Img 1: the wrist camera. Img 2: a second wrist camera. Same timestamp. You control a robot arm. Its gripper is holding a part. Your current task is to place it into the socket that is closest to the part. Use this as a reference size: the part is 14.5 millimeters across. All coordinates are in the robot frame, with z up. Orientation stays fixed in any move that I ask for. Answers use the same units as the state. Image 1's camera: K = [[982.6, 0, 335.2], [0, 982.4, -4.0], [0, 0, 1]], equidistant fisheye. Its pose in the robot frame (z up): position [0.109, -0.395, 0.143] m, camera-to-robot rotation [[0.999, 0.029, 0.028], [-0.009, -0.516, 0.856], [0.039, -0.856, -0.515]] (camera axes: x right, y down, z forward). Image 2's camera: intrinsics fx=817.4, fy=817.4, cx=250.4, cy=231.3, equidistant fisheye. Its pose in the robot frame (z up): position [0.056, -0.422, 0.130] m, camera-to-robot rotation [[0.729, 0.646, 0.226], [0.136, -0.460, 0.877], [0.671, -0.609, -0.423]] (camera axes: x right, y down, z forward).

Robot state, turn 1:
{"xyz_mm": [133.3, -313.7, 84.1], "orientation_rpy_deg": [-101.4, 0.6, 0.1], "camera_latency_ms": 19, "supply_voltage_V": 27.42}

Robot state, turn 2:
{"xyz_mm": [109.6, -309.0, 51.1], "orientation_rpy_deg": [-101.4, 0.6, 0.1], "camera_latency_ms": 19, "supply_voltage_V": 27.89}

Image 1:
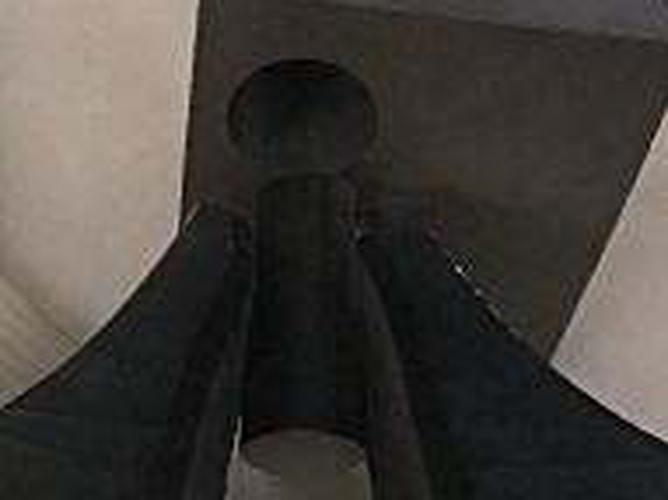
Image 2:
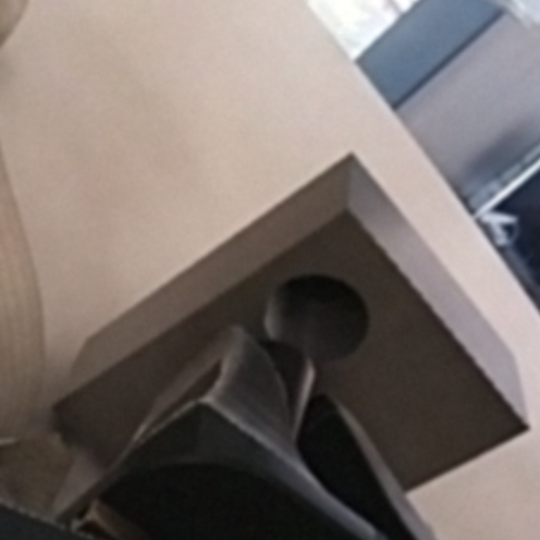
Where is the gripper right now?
[109.6, -309.0, 51.1]
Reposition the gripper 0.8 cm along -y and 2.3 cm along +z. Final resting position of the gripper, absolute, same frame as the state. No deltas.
[109.6, -317.0, 74.1]
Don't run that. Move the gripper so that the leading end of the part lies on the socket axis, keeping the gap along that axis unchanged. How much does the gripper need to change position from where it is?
[-0.9, 0.0, 11.3]
